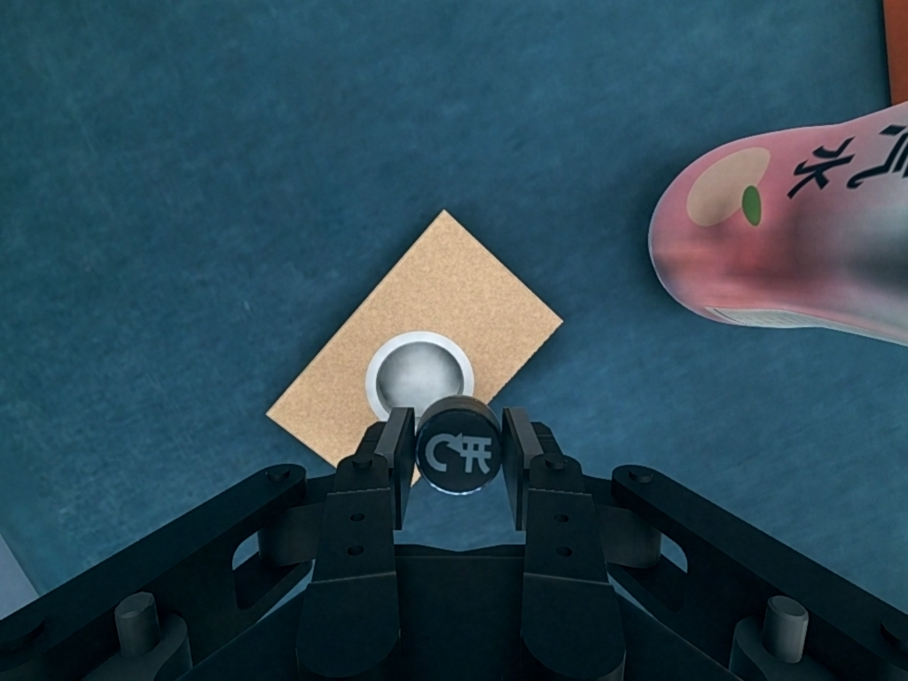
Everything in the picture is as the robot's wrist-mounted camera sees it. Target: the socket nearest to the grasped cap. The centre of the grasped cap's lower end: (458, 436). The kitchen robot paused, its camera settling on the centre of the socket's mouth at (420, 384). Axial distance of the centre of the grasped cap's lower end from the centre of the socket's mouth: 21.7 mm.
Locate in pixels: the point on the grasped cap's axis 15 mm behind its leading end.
(458, 449)
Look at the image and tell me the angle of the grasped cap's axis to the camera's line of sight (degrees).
17 degrees
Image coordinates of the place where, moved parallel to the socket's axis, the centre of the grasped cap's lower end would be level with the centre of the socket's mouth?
(453, 415)
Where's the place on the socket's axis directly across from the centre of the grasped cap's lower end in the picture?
(421, 401)
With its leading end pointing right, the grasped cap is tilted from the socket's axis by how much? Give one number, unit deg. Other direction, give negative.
5
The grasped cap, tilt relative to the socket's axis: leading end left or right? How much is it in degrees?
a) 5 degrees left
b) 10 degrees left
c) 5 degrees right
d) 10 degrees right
c
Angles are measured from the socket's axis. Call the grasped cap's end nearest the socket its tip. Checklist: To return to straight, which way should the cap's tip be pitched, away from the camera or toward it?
The tip should be pitched 6° toward the camera.
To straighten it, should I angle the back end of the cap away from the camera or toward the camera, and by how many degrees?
Away from the camera, 6 degrees
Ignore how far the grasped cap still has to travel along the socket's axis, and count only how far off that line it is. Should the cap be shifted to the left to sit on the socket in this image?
Yes
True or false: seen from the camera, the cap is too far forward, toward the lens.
False
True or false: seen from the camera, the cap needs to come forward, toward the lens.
True
